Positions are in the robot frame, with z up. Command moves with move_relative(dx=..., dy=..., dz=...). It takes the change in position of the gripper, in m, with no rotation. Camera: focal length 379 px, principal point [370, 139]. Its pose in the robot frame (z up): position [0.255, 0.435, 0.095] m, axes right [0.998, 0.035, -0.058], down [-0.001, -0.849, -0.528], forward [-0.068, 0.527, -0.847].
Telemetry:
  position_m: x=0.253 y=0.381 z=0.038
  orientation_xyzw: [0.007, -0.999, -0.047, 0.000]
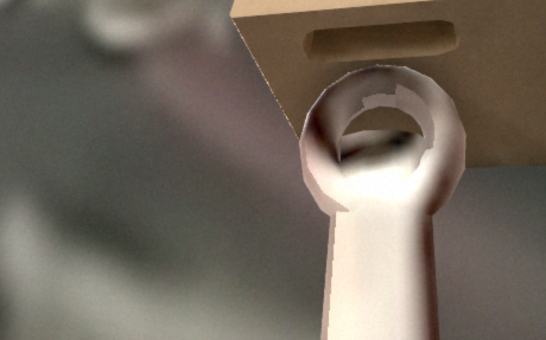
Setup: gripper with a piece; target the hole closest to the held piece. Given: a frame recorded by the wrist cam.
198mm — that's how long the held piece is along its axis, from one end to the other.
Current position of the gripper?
x=0.253 y=0.381 z=0.038
